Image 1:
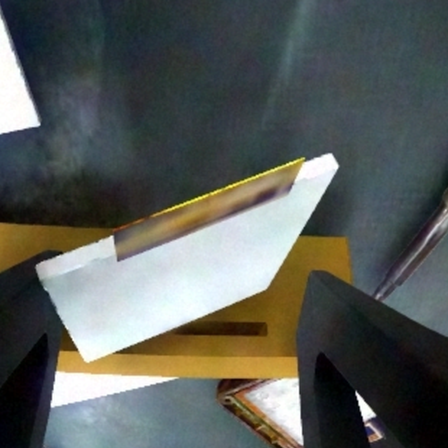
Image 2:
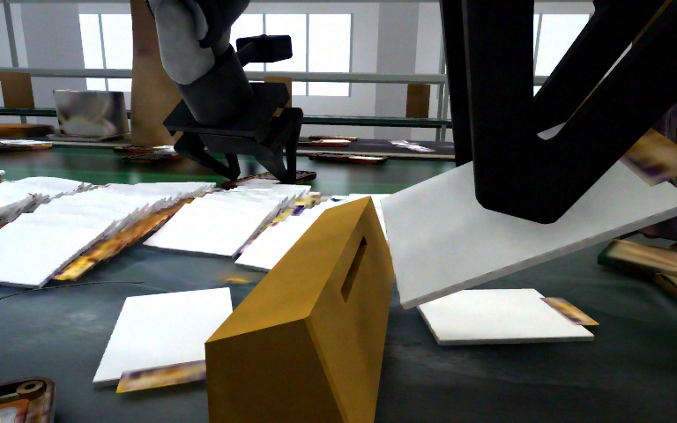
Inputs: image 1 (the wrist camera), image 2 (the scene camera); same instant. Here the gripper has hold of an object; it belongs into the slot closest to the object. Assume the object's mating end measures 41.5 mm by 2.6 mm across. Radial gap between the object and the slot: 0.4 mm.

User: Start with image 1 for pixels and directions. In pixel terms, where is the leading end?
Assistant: (176, 321)

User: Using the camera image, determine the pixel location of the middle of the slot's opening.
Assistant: (174, 327)

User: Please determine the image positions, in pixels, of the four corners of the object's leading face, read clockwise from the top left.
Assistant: (81, 352), (262, 279), (267, 289), (86, 363)

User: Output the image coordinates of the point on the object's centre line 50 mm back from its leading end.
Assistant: (196, 238)

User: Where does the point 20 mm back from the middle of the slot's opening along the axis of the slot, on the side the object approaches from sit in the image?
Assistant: (180, 295)

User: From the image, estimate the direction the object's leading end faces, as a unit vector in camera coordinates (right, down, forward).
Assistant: [-0.09, 0.44, 0.89]

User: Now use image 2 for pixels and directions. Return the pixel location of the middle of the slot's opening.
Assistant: (356, 263)

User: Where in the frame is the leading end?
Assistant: (389, 247)

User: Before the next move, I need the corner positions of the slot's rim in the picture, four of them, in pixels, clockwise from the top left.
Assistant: (363, 234), (367, 244), (345, 304), (340, 290)

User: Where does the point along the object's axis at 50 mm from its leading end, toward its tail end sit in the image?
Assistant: (592, 168)

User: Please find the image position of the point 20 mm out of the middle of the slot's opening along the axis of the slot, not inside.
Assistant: (431, 243)

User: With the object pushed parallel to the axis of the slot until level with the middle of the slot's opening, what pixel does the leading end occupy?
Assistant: (354, 256)

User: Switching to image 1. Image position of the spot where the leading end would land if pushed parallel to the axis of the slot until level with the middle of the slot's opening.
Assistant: (173, 335)

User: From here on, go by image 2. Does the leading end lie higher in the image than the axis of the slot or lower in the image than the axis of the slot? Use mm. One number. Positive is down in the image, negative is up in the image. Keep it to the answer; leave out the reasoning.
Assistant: -1.8

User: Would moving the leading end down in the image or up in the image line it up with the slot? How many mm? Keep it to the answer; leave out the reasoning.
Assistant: Down, 1.8 mm

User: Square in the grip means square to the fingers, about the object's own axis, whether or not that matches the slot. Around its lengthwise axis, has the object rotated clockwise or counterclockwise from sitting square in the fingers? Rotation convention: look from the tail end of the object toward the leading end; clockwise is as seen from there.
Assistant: Counterclockwise

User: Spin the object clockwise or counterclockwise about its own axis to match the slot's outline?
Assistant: Clockwise

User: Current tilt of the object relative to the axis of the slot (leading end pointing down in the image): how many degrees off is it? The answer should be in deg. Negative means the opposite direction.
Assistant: +6

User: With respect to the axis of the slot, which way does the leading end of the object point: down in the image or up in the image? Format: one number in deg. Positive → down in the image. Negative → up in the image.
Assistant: +6

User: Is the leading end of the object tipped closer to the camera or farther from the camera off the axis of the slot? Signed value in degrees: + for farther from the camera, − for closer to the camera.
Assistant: +1
